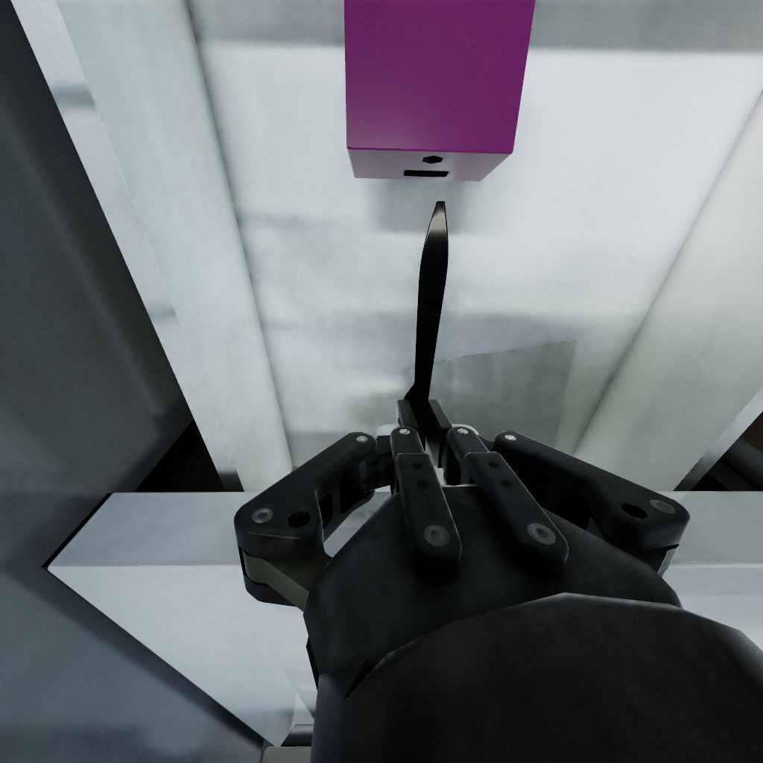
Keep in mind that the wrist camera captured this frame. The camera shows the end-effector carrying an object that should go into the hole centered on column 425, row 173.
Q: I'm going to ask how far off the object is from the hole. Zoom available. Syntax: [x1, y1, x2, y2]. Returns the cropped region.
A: [330, 130, 520, 320]
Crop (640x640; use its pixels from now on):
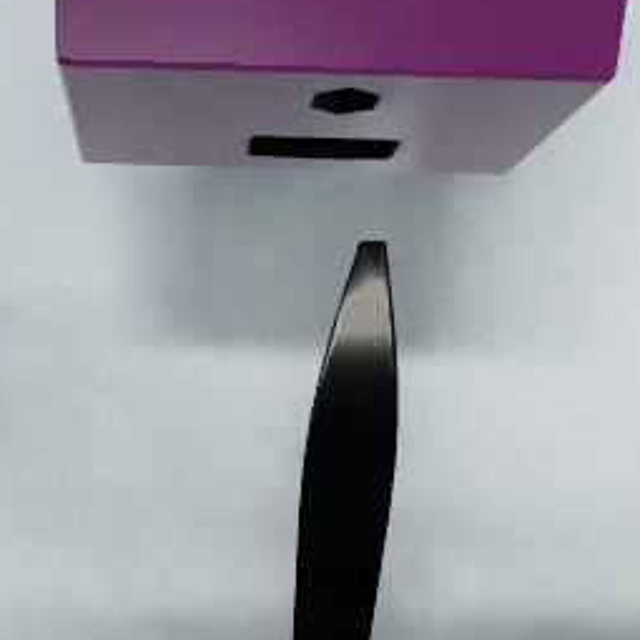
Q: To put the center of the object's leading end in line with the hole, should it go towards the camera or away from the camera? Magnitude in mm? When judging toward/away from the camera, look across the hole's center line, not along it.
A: Towards, 2 mm
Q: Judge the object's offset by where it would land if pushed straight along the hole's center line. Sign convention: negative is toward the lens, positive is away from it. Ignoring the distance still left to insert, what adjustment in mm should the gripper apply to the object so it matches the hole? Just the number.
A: -2
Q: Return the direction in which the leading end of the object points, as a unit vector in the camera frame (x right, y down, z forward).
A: [0.04, -0.94, -0.33]
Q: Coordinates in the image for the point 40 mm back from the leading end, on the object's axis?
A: (343, 550)
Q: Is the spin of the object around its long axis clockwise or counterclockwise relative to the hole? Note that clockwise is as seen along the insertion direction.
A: Counterclockwise
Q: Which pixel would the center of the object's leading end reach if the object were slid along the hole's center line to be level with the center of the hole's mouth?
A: (379, 153)
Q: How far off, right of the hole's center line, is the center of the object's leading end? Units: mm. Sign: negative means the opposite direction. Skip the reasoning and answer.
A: 8
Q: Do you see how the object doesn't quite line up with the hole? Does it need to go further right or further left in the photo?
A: It needs to go further left.
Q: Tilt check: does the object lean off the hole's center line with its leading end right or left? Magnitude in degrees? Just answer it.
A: Right, 1.0°
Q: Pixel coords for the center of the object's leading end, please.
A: (372, 242)
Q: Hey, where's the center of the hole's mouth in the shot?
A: (322, 148)
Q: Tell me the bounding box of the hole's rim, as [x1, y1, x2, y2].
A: [246, 136, 400, 159]
